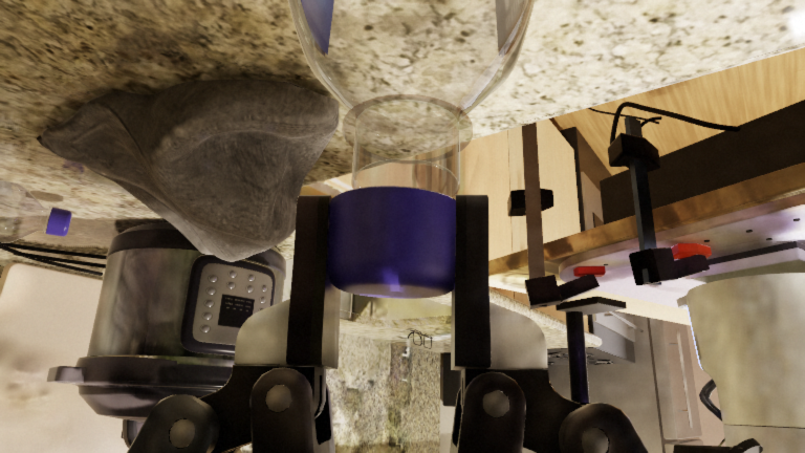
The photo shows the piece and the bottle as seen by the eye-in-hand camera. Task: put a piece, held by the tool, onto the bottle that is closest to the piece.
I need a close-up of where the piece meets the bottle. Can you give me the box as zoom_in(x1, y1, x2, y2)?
zoom_in(300, 130, 520, 350)
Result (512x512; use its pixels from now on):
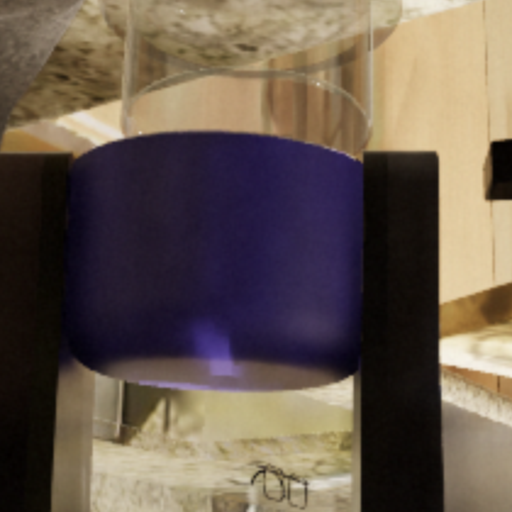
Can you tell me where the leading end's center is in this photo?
[225, 179]
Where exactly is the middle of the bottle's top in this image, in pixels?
[245, 132]
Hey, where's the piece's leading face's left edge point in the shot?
[71, 172]
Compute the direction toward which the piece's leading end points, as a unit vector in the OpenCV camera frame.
[0.04, -0.97, 0.26]
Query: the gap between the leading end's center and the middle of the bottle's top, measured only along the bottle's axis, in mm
4
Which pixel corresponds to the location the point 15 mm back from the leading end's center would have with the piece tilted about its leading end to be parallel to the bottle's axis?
[219, 322]
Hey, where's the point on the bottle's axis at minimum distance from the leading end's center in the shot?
[244, 171]
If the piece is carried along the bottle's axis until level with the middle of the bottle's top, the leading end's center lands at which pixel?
[226, 141]
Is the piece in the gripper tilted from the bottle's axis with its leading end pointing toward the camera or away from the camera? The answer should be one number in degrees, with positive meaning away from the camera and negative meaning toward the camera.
-4.2
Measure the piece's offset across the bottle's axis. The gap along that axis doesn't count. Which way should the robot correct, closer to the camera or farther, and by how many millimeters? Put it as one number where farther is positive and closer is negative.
-2 mm
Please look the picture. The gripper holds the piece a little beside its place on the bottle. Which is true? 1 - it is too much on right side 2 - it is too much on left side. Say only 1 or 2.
2
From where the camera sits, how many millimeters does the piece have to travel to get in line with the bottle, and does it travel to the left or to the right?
2 mm, to the right
